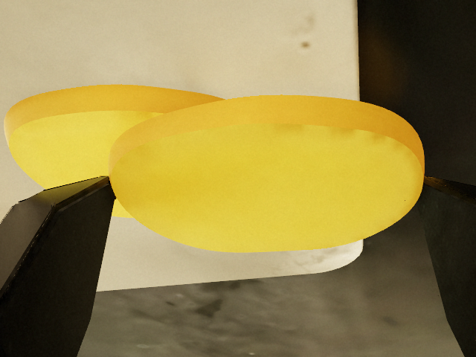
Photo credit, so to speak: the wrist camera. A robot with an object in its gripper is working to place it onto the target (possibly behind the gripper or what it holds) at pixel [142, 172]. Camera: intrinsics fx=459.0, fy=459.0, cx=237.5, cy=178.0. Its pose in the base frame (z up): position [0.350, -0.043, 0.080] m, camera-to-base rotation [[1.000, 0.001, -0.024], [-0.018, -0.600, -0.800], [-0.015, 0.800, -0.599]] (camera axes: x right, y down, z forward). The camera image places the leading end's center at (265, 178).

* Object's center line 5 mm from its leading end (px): (266, 195)
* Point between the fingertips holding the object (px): (264, 184)
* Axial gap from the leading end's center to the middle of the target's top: 0.005 m
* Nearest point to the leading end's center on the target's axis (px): (139, 189)
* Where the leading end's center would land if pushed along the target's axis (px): (264, 161)
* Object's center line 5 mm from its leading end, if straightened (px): (265, 196)
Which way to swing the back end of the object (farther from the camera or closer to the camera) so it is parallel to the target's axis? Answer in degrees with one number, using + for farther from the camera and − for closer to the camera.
2
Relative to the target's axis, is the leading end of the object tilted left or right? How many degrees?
Left, 1 deg
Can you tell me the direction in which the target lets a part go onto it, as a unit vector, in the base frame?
[0.00, 0.00, -1.00]
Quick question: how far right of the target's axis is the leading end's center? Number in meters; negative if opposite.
0.030
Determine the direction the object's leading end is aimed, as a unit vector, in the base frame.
[-0.01, -0.03, -1.00]
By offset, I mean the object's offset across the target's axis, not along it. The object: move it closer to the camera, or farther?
Farther
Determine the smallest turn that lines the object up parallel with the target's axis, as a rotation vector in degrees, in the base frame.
[2, -1, 0]
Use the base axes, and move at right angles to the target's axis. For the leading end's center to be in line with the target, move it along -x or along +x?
-x
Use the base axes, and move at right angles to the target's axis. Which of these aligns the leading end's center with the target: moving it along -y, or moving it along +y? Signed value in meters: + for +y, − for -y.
-0.004
